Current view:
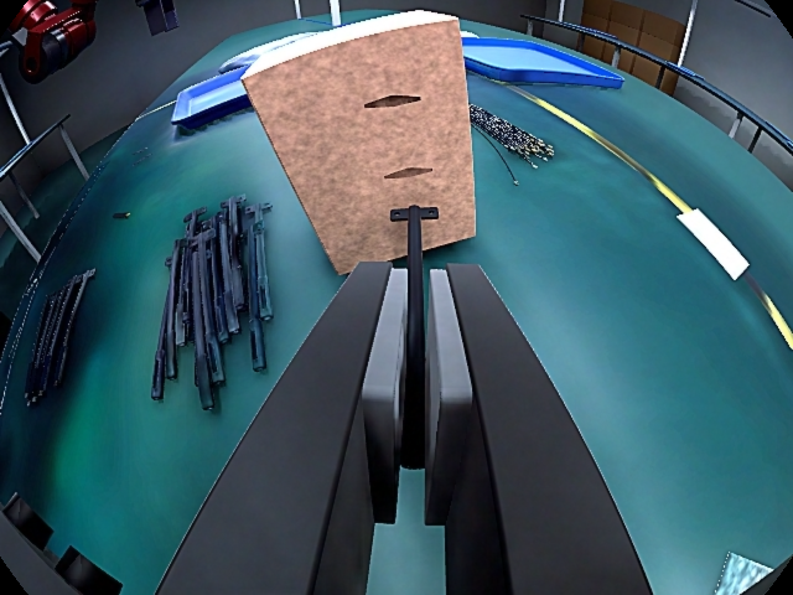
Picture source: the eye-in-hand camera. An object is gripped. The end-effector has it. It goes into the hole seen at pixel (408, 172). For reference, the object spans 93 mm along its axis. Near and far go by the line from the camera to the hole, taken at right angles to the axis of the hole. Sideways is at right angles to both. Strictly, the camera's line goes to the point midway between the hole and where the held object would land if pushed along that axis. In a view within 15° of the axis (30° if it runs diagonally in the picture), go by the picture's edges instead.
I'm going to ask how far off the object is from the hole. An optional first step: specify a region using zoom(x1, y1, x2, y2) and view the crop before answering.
zoom(280, 150, 530, 400)
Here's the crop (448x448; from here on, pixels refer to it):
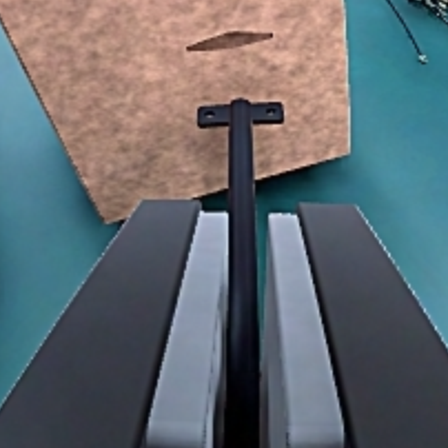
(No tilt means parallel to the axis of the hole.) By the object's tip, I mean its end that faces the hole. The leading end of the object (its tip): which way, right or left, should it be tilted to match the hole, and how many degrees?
Left, 10.1°
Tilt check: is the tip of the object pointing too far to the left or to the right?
right
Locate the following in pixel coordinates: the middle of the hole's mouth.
(230,40)
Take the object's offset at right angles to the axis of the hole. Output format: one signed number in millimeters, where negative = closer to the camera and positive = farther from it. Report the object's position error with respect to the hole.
10.1
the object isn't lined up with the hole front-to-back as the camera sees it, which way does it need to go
forward, toward the camera
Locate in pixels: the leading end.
(239,104)
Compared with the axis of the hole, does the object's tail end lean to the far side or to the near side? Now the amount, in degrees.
11.8 degrees to the near side
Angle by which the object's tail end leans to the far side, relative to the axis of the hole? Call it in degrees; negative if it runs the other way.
-11.8
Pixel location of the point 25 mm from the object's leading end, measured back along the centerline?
(241,173)
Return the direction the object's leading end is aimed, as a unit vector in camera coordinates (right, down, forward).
[0.03, -0.71, 0.70]
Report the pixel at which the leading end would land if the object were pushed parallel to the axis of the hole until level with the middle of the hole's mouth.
(230,80)
